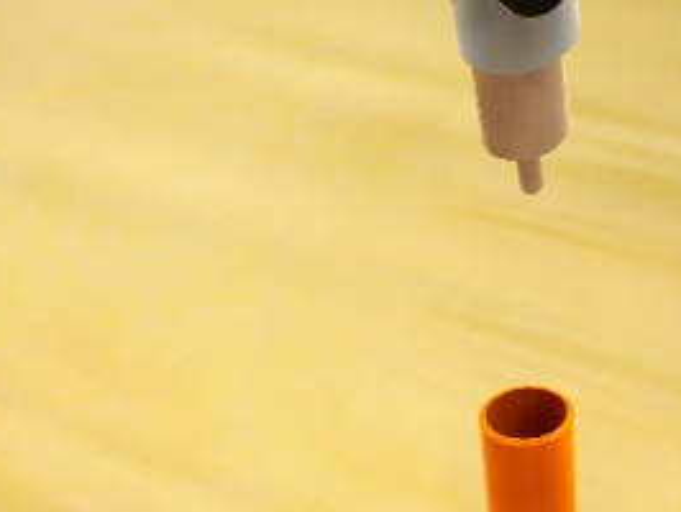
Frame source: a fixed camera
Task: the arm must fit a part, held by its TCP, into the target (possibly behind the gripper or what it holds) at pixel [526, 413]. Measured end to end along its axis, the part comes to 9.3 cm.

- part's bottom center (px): (532, 192)
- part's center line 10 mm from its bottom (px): (521, 107)
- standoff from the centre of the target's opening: 29 mm
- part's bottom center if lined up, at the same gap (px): (513, 177)
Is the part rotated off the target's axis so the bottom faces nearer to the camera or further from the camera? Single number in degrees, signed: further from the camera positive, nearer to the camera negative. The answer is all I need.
11
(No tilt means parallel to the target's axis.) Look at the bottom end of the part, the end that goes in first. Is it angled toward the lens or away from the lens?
away
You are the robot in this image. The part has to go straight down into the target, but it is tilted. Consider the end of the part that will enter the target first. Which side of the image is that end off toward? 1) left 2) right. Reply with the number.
2
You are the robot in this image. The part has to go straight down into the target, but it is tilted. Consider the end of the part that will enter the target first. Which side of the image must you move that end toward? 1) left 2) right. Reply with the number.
1
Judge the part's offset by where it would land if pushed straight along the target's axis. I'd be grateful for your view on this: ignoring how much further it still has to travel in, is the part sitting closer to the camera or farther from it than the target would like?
closer
